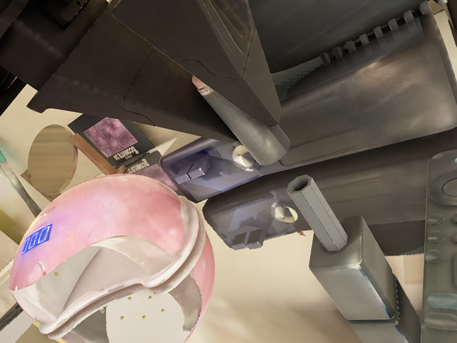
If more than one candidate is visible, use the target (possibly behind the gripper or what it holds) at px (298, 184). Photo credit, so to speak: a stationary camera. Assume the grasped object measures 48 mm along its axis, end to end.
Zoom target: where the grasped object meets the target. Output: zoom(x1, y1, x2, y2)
zoom(200, 90, 350, 240)
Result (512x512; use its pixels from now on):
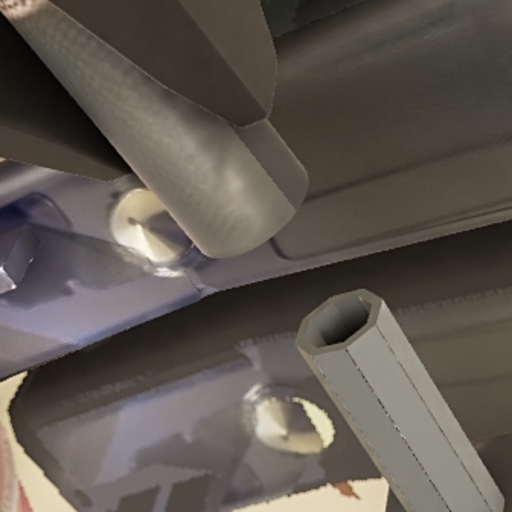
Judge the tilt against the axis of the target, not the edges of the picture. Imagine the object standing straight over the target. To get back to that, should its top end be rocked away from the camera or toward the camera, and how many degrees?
Away from the camera, 6 degrees.
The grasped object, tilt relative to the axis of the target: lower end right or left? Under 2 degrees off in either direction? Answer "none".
Right
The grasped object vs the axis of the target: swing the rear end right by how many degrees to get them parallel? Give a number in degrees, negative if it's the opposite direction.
5
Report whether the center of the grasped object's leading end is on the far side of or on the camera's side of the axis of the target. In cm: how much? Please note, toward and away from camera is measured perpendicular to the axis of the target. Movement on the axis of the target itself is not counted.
Far side, 0.50 cm
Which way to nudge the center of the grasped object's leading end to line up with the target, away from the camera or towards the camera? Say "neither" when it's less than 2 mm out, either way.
Towards
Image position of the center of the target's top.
[337, 321]
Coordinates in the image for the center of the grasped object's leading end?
[251, 208]
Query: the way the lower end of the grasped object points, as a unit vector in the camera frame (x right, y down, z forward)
[0.61, 0.65, 0.46]
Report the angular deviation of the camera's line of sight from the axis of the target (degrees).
58 degrees
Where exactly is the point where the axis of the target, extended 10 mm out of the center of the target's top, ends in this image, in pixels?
[301, 265]
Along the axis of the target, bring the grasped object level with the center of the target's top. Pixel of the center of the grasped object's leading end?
[317, 311]
